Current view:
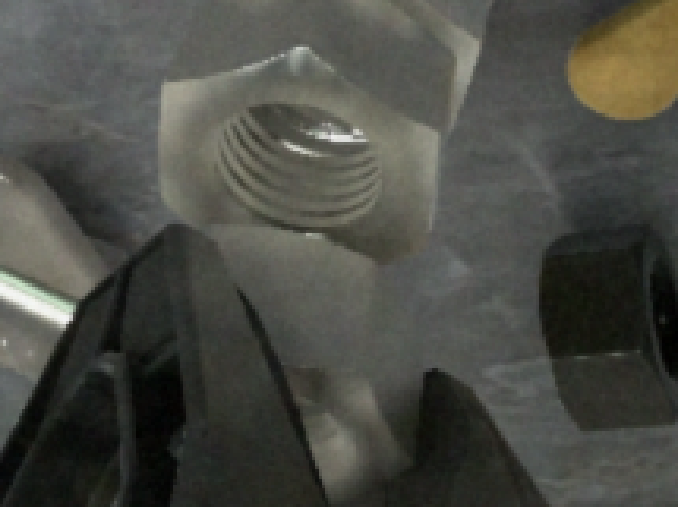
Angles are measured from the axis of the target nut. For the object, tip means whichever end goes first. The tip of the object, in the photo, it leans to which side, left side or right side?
left

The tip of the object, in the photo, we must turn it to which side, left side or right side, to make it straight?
right

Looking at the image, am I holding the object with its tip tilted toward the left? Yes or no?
Yes

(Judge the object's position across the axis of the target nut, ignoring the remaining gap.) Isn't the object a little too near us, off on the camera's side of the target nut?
No

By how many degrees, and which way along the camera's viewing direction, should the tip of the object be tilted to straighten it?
9° away from the camera

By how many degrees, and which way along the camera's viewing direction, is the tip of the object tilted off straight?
9° toward the camera
